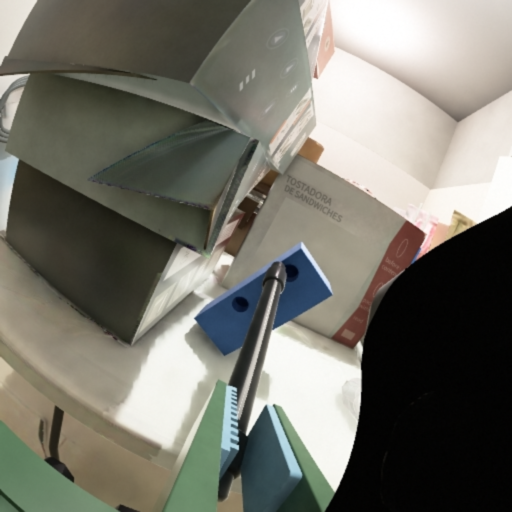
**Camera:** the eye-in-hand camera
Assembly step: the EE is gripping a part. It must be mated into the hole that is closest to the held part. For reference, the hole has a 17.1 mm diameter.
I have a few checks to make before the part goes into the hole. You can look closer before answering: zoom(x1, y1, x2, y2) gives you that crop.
zoom(230, 220, 330, 320)
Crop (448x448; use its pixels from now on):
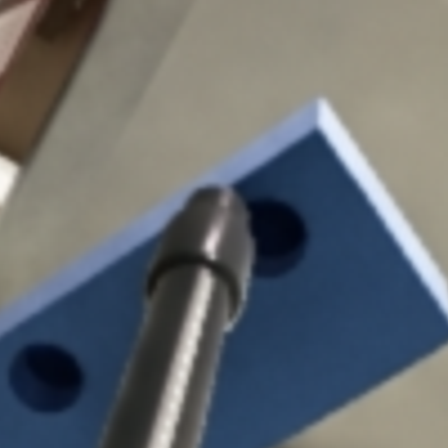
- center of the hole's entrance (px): (266, 239)
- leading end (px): (216, 213)
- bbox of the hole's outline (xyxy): [225, 199, 307, 278]
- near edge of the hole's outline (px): (277, 200)
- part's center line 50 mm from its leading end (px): (184, 326)
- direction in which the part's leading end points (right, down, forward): [0.18, -0.34, 0.92]
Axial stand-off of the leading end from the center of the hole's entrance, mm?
Unclear from this far: roughly 0 to 11 mm. A closer look would settle it.
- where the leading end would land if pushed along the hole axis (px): (216, 211)
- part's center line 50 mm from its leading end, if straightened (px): (186, 291)
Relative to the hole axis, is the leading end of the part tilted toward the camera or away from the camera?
toward
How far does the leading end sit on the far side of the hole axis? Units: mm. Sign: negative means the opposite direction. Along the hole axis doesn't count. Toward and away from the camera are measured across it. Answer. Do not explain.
-2.7
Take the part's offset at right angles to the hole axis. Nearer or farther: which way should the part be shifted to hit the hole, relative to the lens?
Farther
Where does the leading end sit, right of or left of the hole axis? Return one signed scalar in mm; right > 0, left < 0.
-11.4
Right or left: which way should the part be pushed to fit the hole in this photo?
It should be pushed to the right.
